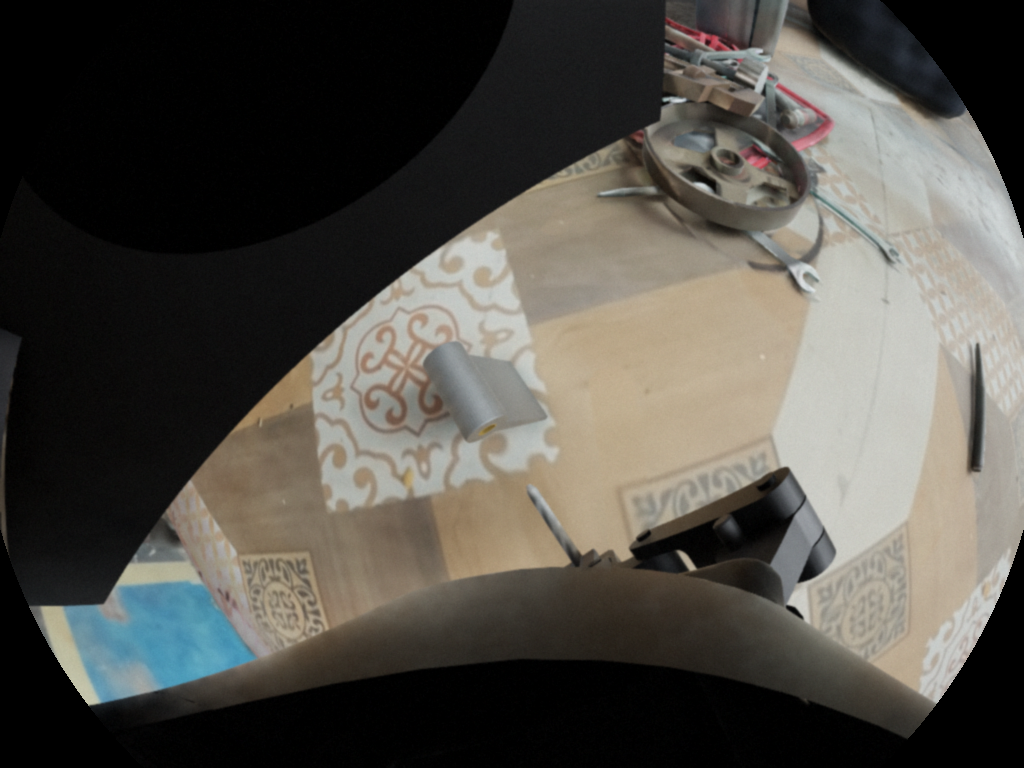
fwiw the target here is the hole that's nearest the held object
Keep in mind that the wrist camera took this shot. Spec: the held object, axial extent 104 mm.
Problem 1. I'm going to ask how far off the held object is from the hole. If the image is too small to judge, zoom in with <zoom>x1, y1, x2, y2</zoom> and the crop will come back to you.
<zoom>440, 400, 590, 550</zoom>
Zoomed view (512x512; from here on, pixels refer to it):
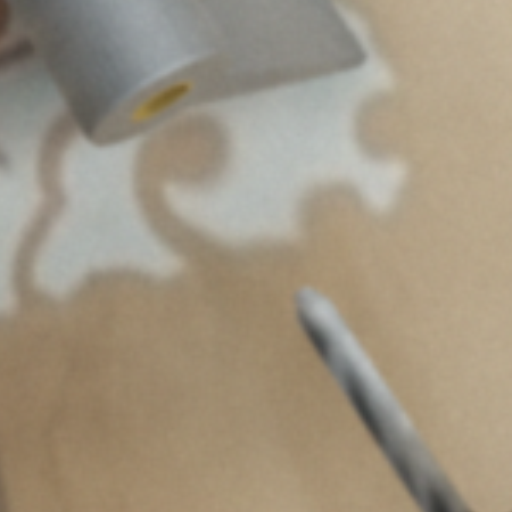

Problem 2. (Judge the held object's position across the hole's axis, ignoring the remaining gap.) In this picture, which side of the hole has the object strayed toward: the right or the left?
It has strayed toward the right.

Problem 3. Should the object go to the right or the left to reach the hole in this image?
The left

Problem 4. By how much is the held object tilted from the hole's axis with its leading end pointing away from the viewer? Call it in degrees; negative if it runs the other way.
5.2

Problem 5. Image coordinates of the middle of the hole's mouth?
x=162, y=101

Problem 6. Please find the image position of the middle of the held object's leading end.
x=300, y=290

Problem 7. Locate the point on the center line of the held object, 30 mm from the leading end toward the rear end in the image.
x=422, y=476

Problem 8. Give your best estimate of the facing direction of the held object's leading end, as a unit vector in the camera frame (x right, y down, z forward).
[-0.52, -0.76, 0.39]

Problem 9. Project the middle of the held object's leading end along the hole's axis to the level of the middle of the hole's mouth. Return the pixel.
x=175, y=92

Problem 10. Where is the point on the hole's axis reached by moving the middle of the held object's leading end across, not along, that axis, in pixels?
x=286, y=299

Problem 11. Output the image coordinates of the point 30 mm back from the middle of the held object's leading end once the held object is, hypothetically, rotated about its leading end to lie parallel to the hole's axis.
x=420, y=475

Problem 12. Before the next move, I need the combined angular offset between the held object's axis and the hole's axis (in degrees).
5.2°
